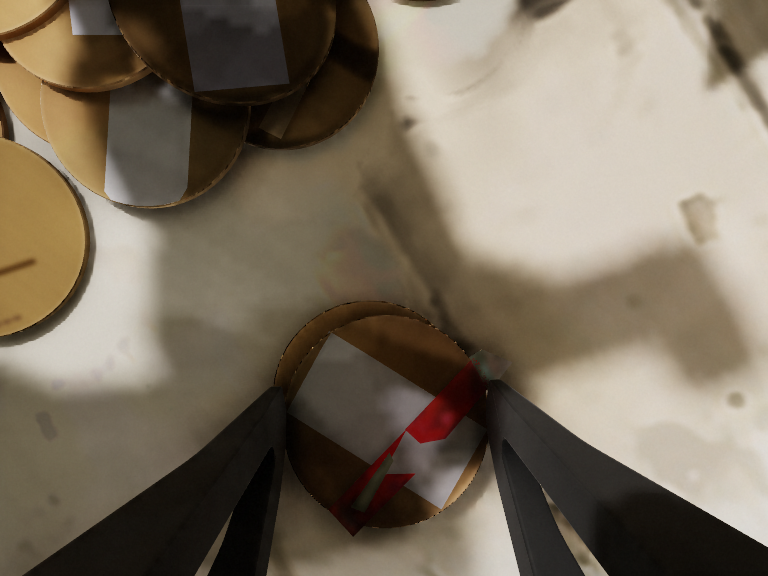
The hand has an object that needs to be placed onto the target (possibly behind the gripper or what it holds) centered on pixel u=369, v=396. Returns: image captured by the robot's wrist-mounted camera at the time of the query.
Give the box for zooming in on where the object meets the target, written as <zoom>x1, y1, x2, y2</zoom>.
<zoom>200, 196, 580, 576</zoom>
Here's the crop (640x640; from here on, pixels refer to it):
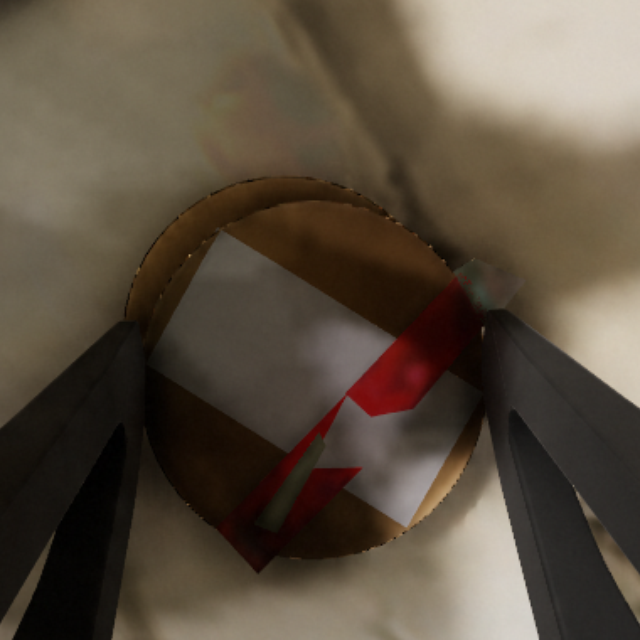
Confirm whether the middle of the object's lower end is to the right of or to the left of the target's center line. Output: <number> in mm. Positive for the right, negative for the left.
4.4
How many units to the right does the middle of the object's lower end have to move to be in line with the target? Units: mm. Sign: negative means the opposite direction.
-4.4
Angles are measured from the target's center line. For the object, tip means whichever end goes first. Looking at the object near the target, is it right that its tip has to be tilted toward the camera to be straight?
Yes
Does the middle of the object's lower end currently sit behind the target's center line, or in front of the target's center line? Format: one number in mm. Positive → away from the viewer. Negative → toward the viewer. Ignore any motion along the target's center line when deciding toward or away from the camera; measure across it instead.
3.8
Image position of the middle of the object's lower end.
[314, 373]
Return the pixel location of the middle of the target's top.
[285, 337]
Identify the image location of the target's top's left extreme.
[121, 349]
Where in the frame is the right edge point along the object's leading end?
[484, 360]
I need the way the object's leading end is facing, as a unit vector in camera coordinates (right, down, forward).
[-0.03, 0.11, 0.99]
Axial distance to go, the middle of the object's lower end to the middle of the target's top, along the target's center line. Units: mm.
7.3 mm
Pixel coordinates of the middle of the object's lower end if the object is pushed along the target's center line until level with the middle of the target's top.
[312, 357]
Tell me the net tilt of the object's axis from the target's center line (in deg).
9
